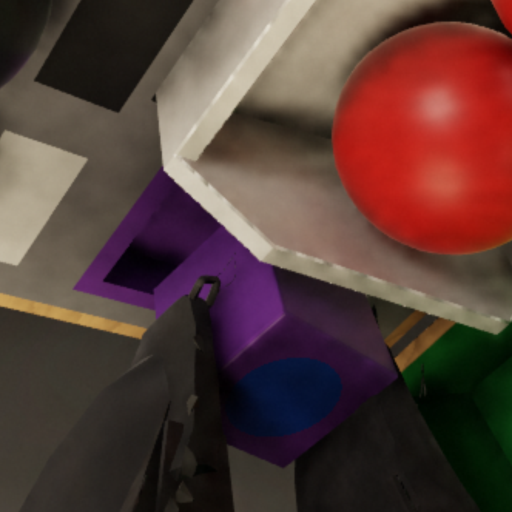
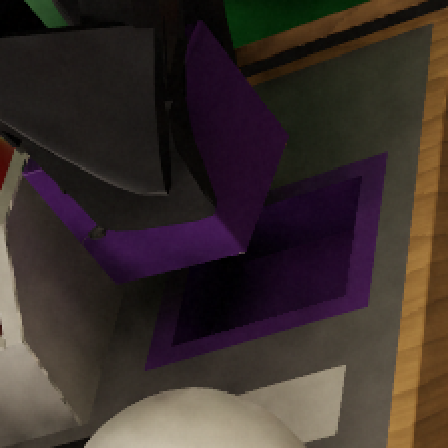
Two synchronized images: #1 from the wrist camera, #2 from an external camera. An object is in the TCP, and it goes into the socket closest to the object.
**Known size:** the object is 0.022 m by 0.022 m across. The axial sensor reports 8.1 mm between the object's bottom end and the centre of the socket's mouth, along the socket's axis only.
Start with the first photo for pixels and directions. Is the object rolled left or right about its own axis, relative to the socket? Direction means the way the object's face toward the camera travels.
right
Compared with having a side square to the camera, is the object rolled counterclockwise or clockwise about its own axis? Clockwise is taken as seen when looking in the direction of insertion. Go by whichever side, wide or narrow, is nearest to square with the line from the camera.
counterclockwise
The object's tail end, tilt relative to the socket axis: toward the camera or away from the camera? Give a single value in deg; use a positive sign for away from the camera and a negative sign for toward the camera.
-5.8
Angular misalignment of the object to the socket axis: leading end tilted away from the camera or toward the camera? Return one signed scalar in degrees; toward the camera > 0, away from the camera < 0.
-5.8
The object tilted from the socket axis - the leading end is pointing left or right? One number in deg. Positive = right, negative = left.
-1.2
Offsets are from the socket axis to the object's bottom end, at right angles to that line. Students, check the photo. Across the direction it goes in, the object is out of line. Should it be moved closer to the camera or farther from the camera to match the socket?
Farther
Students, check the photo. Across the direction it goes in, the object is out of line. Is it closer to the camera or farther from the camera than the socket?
Closer
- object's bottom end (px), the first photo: (254, 274)
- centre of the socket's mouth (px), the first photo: (208, 252)
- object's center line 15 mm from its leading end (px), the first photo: (273, 354)
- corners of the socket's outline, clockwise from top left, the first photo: (181, 175), (315, 225), (231, 316), (100, 279)
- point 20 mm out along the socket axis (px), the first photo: (225, 361)
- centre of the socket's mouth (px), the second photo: (268, 259)
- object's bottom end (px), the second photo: (204, 211)
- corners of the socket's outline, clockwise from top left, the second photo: (200, 225), (363, 174), (342, 298), (170, 347)
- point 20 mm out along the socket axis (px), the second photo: (198, 146)
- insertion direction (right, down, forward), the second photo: [0.48, 0.74, 0.47]
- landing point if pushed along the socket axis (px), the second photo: (231, 256)
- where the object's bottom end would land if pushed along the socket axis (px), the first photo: (245, 234)
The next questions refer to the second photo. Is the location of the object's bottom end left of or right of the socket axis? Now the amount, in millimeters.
3.9 mm left
